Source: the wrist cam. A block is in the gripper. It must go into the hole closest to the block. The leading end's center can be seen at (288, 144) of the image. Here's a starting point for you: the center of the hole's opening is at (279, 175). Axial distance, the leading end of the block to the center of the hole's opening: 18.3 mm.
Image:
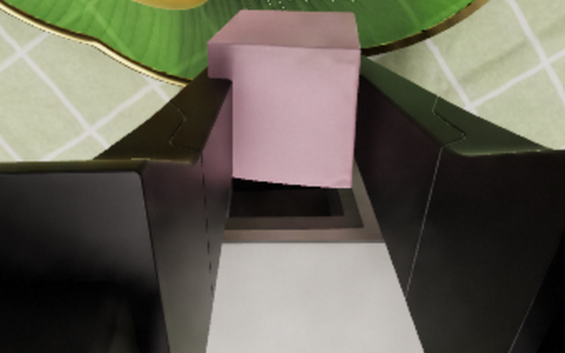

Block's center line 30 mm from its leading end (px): (288, 39)
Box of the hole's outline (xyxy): [217, 143, 345, 217]
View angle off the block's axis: 58 deg
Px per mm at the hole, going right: 3.2
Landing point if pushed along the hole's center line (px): (289, 201)
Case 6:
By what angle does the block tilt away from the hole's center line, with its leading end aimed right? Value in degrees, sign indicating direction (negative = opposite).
-1
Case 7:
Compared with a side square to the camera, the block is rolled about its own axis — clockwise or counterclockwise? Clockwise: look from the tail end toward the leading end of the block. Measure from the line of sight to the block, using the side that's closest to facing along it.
Clockwise
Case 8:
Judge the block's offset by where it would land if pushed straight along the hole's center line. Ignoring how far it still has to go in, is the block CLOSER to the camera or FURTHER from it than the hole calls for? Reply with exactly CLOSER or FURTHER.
CLOSER
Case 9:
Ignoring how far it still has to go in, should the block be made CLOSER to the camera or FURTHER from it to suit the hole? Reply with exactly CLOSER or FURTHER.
FURTHER
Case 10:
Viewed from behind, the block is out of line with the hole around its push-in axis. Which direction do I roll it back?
Counterclockwise
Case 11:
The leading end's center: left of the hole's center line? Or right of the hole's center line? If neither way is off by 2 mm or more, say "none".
Right
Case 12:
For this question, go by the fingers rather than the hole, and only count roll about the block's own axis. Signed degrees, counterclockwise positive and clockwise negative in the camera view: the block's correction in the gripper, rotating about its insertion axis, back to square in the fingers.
14°
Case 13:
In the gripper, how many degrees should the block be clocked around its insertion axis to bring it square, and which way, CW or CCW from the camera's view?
14° CCW
